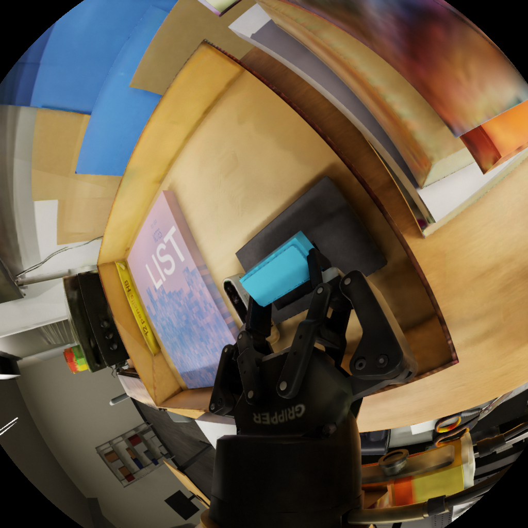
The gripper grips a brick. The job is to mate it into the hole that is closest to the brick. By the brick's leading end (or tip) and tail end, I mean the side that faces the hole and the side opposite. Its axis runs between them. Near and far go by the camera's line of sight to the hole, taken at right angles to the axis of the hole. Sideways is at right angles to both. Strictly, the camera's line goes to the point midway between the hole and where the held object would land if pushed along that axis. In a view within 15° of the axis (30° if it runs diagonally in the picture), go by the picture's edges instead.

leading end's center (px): (284, 266)
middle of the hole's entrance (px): (294, 278)
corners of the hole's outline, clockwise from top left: (259, 278), (313, 240), (336, 278), (277, 310)
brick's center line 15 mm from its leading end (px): (278, 274)
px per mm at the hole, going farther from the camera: 1.0
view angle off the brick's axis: 29.5°
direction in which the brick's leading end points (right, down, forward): [0.35, -0.40, 0.85]
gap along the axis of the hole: 11.7 mm
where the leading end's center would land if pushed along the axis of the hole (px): (290, 264)

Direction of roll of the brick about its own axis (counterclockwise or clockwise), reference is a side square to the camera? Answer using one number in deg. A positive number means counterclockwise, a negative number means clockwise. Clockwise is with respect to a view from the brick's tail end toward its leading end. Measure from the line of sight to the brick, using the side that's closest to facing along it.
-18.6

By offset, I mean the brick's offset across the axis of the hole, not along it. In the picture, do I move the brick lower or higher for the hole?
Move it lower in the picture.

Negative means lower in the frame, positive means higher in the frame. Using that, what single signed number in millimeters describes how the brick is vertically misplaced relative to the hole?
+13.2 mm

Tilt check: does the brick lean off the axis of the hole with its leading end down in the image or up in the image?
up

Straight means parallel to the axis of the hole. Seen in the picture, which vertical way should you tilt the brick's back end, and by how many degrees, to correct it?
Up, 18.0°

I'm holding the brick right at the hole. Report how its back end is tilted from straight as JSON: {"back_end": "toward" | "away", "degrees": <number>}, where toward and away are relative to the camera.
{"back_end": "toward", "degrees": 5.5}

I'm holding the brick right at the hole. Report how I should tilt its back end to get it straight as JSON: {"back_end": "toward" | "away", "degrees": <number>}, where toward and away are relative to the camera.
{"back_end": "away", "degrees": 5.5}

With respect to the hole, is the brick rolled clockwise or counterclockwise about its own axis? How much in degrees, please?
0.2° counterclockwise
